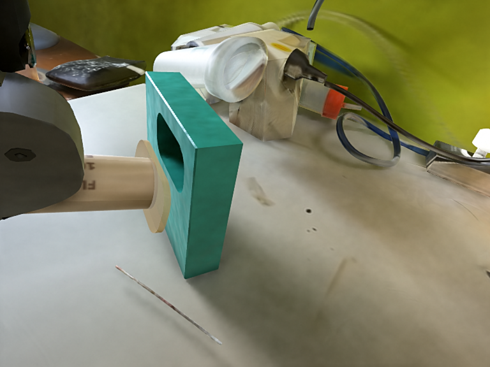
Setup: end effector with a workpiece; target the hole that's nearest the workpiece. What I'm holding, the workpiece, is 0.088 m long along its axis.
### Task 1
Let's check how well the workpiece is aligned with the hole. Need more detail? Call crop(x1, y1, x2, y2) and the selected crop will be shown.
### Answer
crop(0, 30, 270, 300)
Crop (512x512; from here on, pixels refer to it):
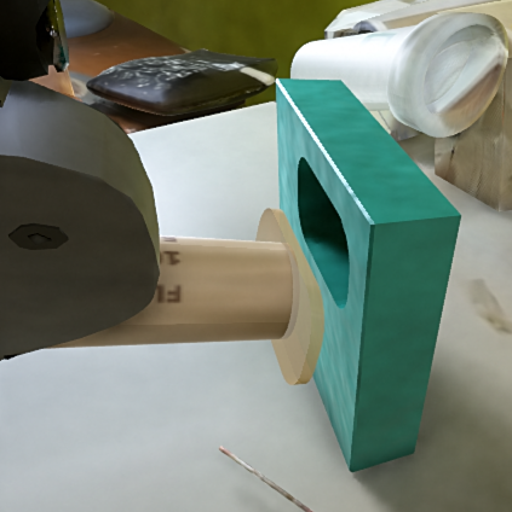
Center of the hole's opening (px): [320, 230]
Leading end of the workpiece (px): [289, 291]
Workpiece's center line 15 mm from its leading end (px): [203, 290]
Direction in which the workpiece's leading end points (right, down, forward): [0.82, 0.01, 0.58]
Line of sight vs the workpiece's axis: 72.6°
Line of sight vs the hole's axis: 76.1°
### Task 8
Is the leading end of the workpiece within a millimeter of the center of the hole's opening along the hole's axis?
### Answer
No
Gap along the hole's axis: 12.7 mm
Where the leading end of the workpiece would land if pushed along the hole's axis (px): [353, 281]
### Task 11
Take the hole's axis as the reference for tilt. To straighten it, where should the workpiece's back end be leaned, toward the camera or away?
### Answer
It should be leaned away from the camera.
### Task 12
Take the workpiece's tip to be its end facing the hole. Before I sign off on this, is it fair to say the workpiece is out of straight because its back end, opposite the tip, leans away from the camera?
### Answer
No
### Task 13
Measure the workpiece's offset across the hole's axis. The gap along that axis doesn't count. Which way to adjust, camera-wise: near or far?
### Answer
Far.
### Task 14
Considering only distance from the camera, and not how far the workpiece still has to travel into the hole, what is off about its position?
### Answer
It is too close to the camera
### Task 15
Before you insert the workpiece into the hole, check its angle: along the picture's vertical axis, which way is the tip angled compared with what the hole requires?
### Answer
Down
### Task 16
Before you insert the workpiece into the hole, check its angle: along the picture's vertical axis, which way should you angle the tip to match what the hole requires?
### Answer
Up
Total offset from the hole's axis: 23.8 mm
